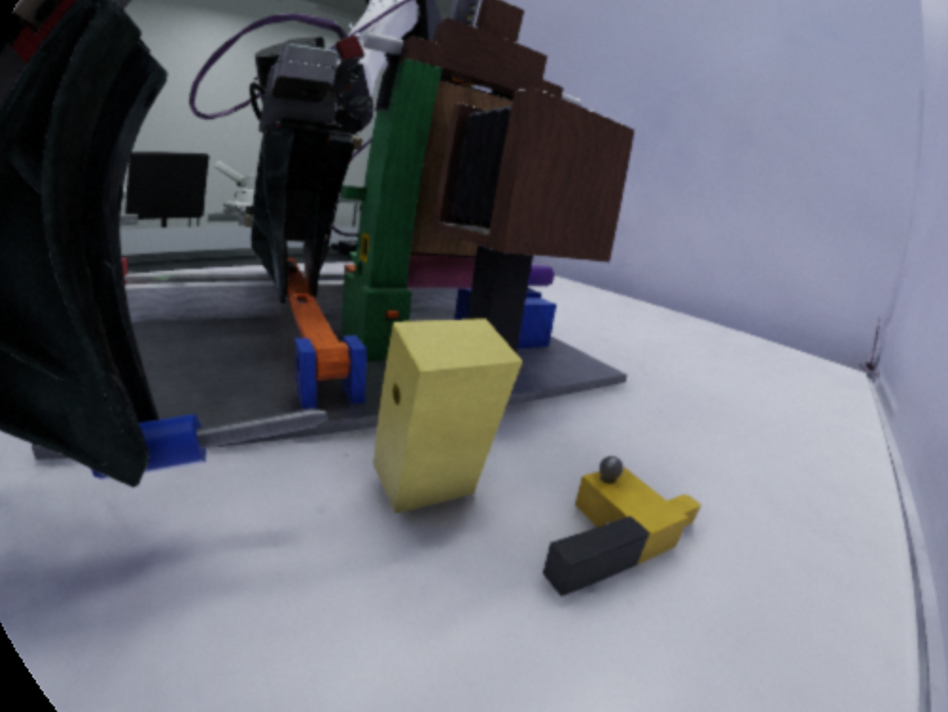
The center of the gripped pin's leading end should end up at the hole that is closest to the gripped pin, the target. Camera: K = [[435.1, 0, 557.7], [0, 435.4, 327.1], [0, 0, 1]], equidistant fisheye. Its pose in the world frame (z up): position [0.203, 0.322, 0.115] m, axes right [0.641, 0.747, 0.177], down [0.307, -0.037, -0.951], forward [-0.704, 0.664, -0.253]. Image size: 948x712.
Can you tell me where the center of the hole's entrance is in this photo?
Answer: [396, 394]
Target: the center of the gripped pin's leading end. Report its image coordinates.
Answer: [326, 414]
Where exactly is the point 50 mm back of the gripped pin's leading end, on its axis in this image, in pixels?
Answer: [180, 441]
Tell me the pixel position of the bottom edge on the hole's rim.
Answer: [397, 405]
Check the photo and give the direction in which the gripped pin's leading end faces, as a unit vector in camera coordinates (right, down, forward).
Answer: [0.80, -0.13, 0.59]
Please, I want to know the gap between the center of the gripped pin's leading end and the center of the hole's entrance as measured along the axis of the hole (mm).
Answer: 23.3 mm
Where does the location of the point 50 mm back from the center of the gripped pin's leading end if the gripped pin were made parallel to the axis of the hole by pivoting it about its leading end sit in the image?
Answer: [175, 429]
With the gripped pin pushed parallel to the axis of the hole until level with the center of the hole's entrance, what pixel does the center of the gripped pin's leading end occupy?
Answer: [393, 406]
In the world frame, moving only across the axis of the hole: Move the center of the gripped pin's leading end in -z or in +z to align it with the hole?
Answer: +z
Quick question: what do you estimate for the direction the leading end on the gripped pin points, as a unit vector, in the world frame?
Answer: [0.05, 0.99, 0.12]
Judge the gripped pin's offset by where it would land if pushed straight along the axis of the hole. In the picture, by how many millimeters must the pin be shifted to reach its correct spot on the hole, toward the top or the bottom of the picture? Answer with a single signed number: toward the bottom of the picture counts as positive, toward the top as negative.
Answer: -4.0 mm
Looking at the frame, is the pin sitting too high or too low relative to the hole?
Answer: Too low
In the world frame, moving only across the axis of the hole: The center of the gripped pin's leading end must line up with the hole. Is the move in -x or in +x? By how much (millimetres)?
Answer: +x, 2.1 mm
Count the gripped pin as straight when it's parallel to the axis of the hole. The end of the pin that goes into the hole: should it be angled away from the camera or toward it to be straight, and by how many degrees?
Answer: Away from the camera, 6°
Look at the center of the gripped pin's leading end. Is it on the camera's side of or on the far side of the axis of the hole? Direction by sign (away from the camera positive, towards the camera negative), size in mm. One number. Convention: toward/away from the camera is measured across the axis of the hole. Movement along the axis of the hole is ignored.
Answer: 4.6
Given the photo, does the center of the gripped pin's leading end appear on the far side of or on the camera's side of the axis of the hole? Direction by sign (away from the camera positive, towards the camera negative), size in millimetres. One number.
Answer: 4.6
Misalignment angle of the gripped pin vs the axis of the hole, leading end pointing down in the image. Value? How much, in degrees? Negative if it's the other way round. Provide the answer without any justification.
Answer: -4
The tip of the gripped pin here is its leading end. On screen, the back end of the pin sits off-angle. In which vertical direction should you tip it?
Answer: Up
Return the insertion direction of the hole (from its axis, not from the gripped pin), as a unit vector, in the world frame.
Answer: [0.00, 1.00, 0.00]
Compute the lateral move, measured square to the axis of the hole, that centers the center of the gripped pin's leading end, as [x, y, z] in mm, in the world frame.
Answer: [2.1, 0.0, 5.7]
